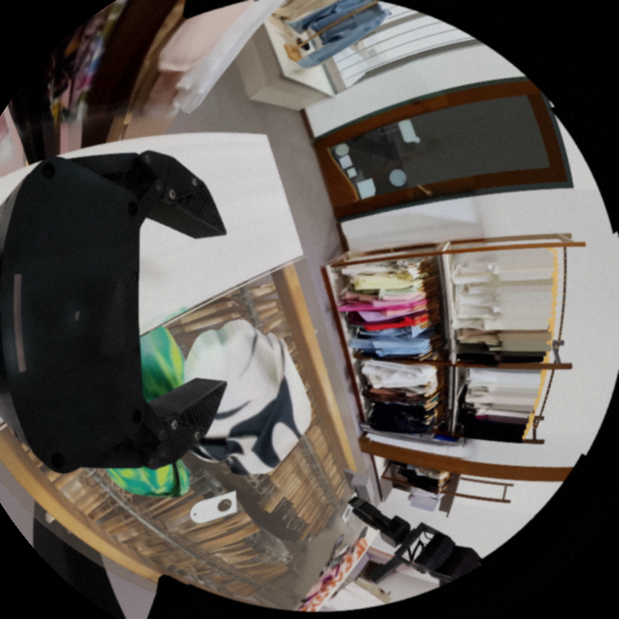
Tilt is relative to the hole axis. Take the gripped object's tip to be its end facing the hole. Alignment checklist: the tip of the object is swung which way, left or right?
right
